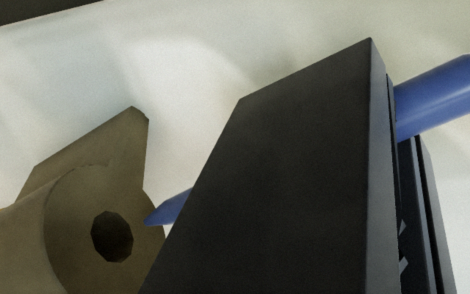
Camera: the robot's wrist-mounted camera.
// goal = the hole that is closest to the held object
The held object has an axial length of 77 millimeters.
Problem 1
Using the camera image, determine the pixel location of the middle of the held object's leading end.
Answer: (146, 222)
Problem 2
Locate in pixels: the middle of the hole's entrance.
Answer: (113, 236)
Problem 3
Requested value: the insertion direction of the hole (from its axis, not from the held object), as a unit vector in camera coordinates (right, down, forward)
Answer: [-0.79, 0.38, 0.47]
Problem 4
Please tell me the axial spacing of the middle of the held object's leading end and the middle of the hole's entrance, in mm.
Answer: 5
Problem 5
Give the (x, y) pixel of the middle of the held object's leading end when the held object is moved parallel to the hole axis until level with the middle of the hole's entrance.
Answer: (130, 229)
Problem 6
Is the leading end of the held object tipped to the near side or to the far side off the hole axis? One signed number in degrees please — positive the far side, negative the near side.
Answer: -4
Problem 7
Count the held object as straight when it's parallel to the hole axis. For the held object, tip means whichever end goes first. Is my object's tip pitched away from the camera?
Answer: No.
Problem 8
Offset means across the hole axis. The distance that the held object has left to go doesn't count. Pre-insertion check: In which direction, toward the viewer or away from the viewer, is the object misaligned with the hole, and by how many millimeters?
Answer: Away from the viewer, 6 mm
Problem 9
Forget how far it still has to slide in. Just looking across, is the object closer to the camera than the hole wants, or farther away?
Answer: farther away
